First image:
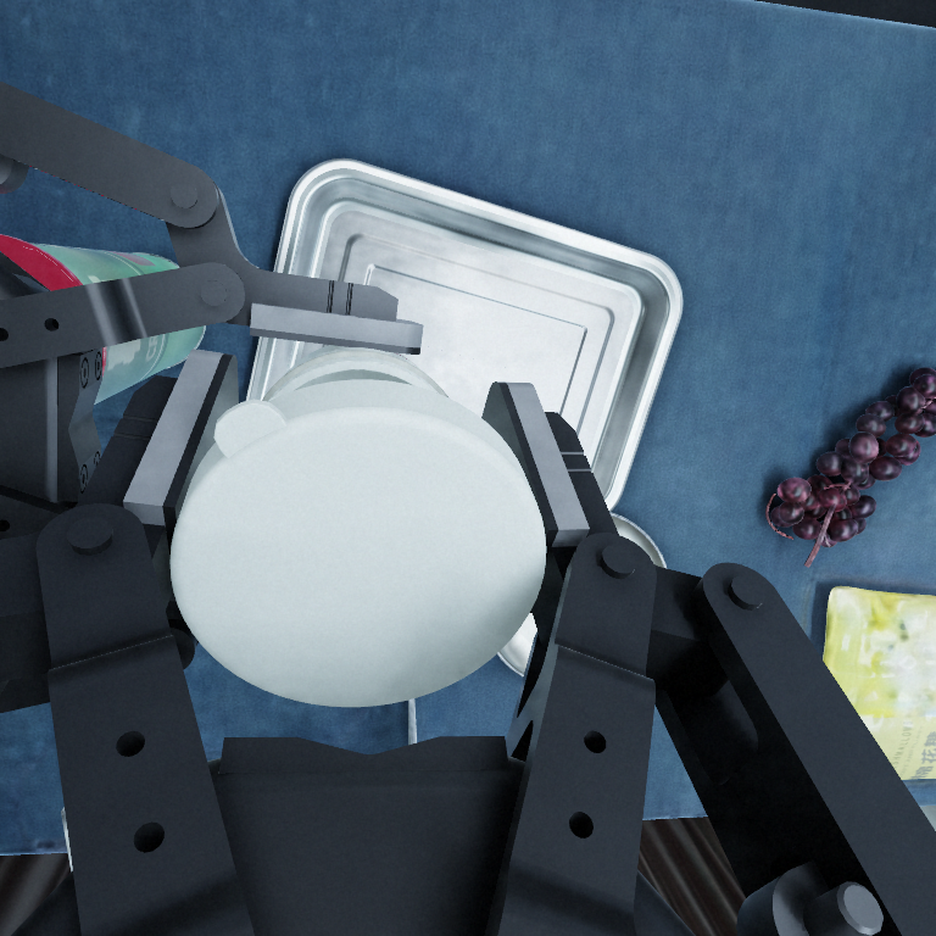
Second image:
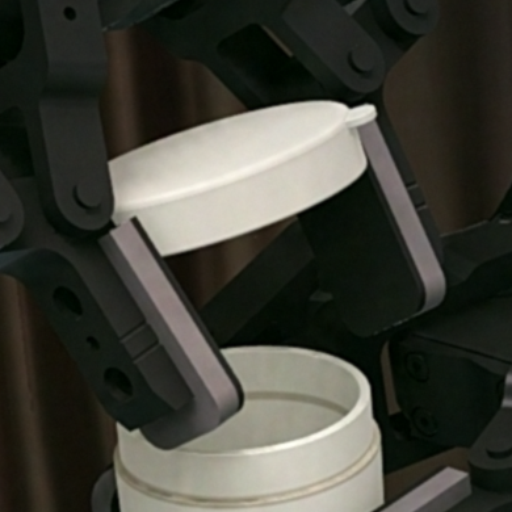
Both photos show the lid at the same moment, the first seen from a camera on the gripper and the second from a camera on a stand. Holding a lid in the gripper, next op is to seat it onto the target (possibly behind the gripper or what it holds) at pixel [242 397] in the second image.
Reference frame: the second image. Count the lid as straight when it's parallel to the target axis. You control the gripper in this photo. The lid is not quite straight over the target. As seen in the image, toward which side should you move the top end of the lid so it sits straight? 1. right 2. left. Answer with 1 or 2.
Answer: 1
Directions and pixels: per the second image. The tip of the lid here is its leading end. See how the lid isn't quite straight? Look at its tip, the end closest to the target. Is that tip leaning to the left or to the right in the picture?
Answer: Right
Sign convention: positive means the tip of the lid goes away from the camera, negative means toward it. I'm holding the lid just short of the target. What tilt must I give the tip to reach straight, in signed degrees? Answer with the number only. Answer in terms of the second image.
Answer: 10.0
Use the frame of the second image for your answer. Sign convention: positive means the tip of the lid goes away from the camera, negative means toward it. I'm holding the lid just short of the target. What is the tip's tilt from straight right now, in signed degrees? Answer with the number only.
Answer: -10.0
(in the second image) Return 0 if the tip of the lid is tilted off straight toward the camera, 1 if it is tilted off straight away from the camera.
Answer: 0
